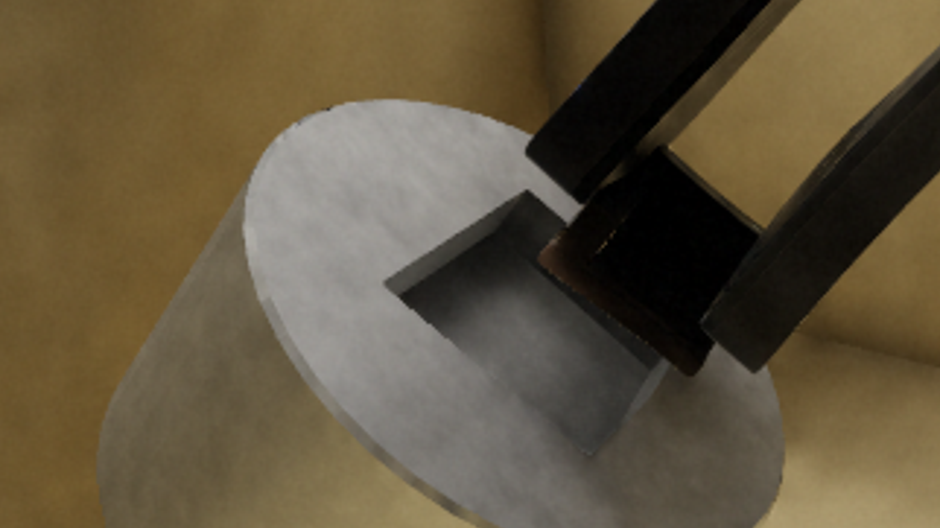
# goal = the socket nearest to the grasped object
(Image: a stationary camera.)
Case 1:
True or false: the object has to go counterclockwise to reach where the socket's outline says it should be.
False.

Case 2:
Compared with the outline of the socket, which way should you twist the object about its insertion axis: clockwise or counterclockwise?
Twist it clockwise.

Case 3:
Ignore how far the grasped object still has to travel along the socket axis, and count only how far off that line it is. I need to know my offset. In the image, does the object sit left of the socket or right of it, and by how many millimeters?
Right of it, 3.8 mm

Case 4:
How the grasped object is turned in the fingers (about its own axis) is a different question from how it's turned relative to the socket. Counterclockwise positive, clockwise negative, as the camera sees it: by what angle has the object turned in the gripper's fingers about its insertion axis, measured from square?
5.5°

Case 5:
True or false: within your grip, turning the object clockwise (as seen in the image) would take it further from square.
False

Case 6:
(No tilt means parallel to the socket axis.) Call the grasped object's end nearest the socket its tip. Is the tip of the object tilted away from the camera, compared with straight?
No

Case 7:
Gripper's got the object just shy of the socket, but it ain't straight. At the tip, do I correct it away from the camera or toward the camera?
Away

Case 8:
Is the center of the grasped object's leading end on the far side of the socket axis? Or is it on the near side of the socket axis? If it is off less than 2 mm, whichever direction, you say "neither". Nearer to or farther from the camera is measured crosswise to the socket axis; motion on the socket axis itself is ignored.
Far side
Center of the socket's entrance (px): (558, 314)
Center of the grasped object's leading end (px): (636, 289)
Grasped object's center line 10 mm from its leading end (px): (702, 212)
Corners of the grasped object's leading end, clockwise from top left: (584, 204), (717, 312), (695, 386), (534, 260)
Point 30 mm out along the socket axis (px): (759, 83)
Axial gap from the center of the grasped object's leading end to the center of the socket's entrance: 4.5 mm
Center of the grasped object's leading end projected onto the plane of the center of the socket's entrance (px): (609, 319)
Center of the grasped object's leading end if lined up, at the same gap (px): (585, 283)
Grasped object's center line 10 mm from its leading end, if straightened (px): (698, 220)
